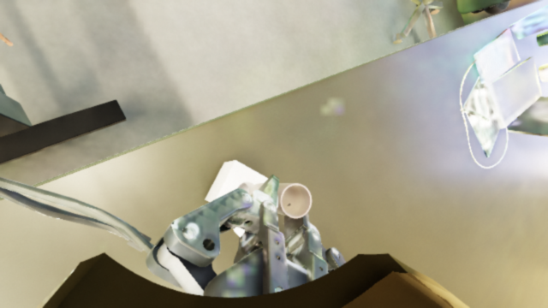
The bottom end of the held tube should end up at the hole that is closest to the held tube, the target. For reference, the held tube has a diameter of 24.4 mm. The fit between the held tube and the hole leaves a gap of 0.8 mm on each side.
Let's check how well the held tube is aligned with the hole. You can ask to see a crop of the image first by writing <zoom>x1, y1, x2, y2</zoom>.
<zoom>190, 150, 290, 250</zoom>
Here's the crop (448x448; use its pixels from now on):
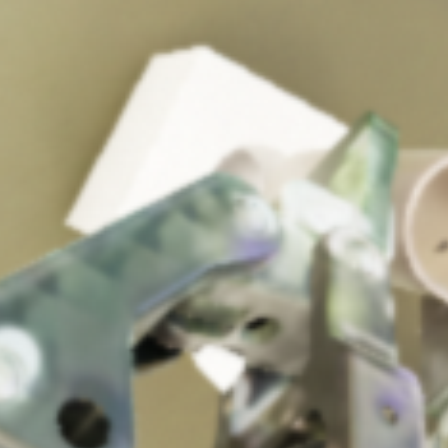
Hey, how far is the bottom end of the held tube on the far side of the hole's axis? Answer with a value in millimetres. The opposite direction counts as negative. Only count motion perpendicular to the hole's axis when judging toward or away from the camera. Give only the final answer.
2.9
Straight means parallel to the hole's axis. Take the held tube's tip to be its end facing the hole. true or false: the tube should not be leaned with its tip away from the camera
true
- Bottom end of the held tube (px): (312, 202)
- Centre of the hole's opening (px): (255, 194)
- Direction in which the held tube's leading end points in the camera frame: [-0.34, 0.11, 0.93]
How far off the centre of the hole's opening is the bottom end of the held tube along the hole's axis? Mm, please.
Hard to tell from this far: roughly 26 to 56 mm. A closer look would settle it.
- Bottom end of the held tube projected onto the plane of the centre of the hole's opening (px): (265, 195)
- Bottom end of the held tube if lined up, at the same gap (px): (301, 202)
